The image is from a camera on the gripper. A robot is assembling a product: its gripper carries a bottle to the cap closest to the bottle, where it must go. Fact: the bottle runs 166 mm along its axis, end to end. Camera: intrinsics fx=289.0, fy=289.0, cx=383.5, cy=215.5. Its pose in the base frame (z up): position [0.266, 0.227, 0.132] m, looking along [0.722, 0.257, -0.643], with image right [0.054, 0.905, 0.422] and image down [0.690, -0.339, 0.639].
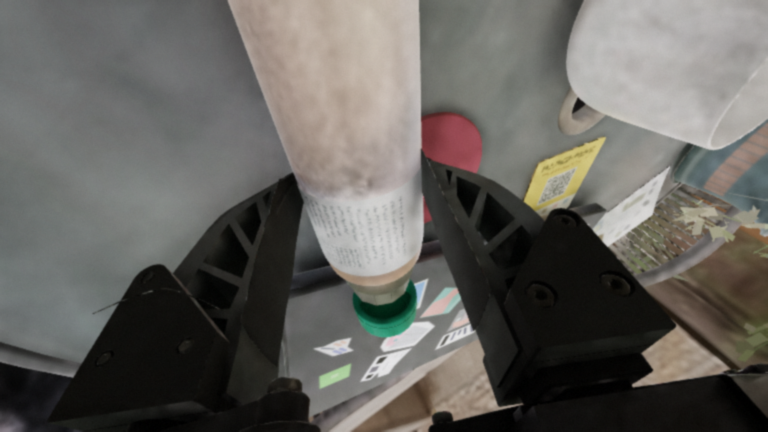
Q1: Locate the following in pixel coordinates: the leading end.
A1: x=380, y=279

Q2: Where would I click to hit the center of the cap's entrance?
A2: x=384, y=294

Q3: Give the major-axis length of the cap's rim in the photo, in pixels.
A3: 54

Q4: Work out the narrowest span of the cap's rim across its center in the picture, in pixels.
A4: 45

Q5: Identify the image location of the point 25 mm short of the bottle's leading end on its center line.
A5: x=375, y=253

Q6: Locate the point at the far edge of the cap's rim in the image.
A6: x=380, y=273

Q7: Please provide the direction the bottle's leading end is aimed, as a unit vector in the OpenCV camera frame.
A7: [0.11, 0.74, 0.67]

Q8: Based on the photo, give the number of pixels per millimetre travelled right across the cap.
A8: 1.6

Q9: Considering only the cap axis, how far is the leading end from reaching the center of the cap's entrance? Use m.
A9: 0.0114 m

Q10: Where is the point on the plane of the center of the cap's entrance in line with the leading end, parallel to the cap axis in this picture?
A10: x=382, y=290

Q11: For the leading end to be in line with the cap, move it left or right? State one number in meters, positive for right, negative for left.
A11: 0.0006

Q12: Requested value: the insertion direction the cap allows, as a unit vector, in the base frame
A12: [0.99, 0.00, 0.13]

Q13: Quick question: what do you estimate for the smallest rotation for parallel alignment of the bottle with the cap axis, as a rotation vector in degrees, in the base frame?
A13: [0, -3, -1]

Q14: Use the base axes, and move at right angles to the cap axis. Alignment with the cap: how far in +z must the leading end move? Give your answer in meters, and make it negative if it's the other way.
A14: 0.0029

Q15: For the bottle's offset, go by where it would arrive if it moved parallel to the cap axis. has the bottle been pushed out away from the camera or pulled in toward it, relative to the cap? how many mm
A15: pushed out away from the camera, 2.9 mm

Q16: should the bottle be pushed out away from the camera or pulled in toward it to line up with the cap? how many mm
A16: pulled in toward the camera, 2.9 mm

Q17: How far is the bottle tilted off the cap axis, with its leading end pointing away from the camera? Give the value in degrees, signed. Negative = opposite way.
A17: 3

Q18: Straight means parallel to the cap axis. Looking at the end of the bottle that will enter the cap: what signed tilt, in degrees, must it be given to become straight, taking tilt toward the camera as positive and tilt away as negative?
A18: 3°

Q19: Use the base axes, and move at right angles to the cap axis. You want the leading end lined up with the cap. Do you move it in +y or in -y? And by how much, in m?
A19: 0.0002 m -y
